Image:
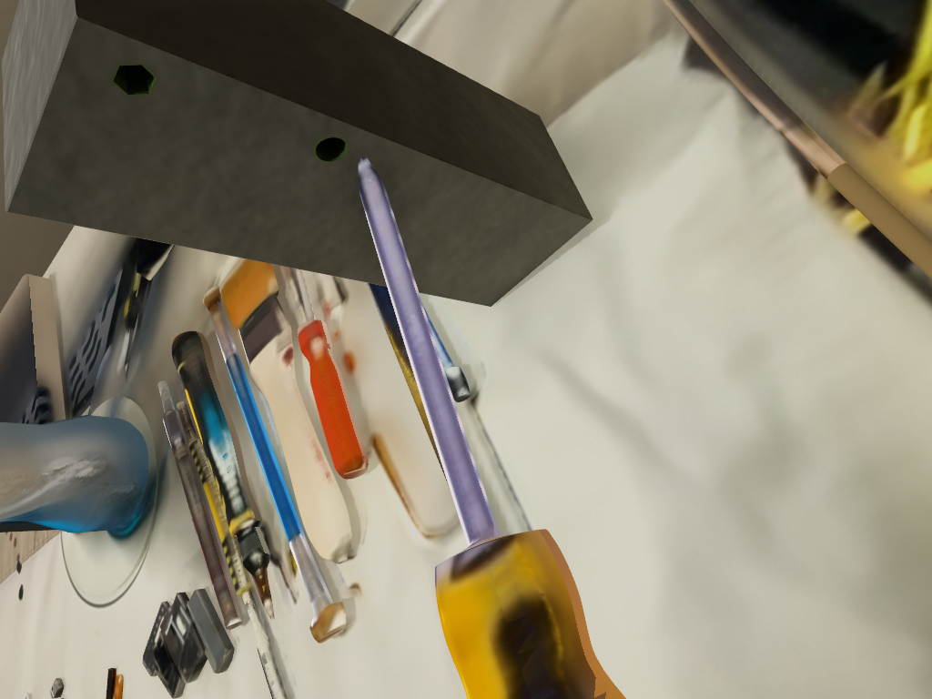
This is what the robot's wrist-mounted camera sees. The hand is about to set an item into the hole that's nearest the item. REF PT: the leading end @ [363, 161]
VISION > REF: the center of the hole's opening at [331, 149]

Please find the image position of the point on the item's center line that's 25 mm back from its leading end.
[394, 260]

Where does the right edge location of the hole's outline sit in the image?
[346, 145]

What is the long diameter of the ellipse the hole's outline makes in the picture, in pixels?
32 px

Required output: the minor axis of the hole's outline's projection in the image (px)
23 px

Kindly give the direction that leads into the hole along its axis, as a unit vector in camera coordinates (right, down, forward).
[-0.31, -0.85, 0.42]

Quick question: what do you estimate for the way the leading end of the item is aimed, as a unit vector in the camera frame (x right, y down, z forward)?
[-0.30, -0.87, 0.38]

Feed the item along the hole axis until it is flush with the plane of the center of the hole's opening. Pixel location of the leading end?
[356, 141]

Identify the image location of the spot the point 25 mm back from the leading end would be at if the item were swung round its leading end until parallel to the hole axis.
[395, 256]

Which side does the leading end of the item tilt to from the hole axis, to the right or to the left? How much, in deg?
Right, 1 deg

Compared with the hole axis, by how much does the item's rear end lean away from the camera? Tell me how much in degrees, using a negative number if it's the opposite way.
3

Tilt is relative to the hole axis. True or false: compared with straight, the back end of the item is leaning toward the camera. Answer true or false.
false

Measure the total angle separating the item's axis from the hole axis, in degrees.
3 deg
